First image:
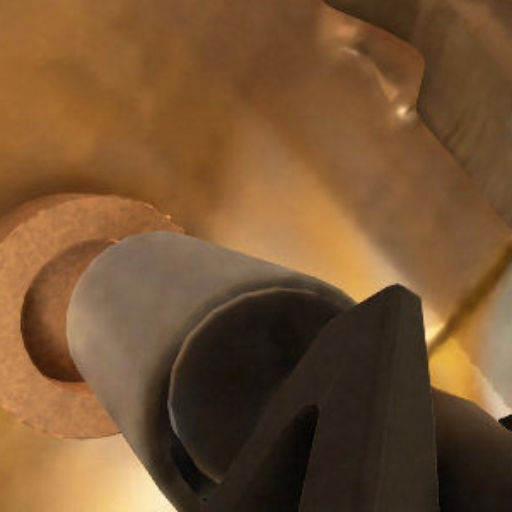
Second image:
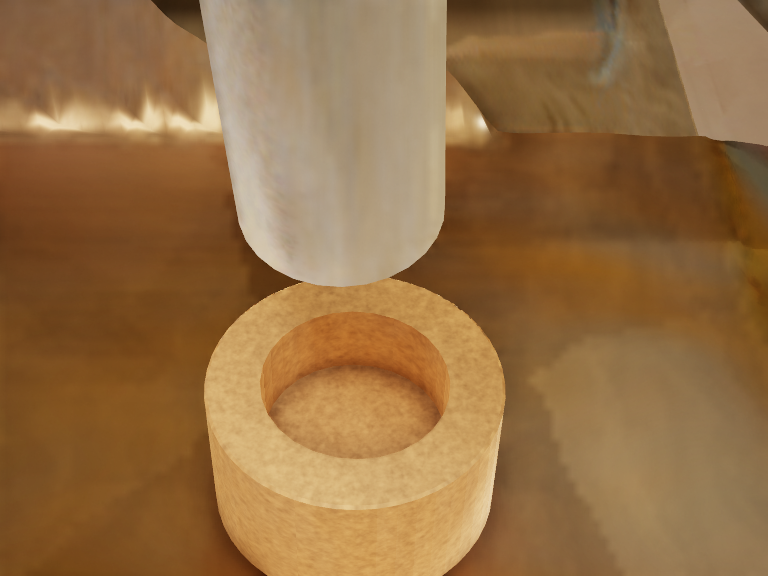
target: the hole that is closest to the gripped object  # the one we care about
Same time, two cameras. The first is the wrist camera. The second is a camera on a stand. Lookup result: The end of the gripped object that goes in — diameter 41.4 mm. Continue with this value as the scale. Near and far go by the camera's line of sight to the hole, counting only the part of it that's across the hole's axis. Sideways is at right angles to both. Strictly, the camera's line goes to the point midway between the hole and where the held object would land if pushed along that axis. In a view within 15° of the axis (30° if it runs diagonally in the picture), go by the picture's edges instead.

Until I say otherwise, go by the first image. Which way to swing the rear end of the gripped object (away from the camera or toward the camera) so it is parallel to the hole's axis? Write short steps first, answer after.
If it were straight, the gripped object would be seen about 18° from end-on
It's seen about 15° from end-on
Its rear end leans 18 - 15 = 3° toward the camera, so its leading end points away from the camera
=> Away
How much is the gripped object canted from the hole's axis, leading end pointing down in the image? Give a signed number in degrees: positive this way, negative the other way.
-5
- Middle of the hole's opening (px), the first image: x=99, y=315
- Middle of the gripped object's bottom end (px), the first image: x=154, y=317
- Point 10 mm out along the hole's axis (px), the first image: x=108, y=319
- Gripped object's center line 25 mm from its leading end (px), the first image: x=178, y=337
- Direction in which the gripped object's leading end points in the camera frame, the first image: [-0.41, 0.02, 0.91]
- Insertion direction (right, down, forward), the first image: [-0.49, 0.07, 0.87]
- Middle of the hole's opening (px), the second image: x=355, y=381
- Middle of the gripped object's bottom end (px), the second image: x=341, y=207
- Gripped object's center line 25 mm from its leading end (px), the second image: x=337, y=117
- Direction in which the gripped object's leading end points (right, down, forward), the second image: [0.00, 0.61, 0.79]
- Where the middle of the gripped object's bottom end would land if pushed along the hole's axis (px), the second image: x=342, y=368
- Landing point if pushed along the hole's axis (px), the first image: x=101, y=298
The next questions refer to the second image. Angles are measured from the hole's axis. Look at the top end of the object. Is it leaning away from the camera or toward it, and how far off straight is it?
Toward the camera, 6 degrees
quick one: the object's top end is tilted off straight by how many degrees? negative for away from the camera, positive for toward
+6°
